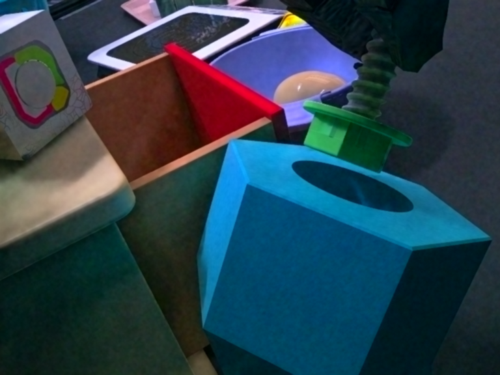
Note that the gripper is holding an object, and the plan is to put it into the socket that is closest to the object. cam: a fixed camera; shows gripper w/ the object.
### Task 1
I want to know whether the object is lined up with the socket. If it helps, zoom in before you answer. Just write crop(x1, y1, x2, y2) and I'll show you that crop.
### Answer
crop(230, 30, 490, 290)
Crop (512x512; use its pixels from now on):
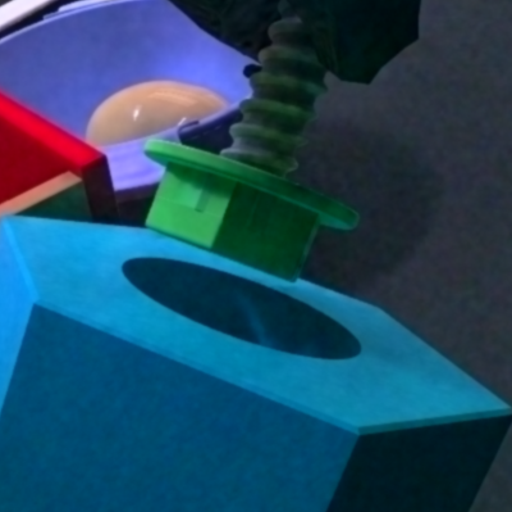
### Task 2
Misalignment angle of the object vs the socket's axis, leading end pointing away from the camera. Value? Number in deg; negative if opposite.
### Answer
-12
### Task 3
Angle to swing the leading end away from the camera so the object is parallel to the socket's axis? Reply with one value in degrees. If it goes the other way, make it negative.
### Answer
+12
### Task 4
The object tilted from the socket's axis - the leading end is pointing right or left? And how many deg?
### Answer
Left, 1 degree
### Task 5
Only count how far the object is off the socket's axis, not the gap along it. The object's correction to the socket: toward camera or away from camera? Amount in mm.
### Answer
Toward camera, 6 mm.
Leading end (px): [221, 256]
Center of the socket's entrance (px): [239, 304]
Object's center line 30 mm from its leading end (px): [293, 71]
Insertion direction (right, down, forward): [-0.28, 0.91, 0.30]
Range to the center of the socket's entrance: 14.9 cm
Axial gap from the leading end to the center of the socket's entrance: 5 mm
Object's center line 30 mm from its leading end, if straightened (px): [289, 65]
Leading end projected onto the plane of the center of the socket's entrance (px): [211, 283]
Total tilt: 12 degrees
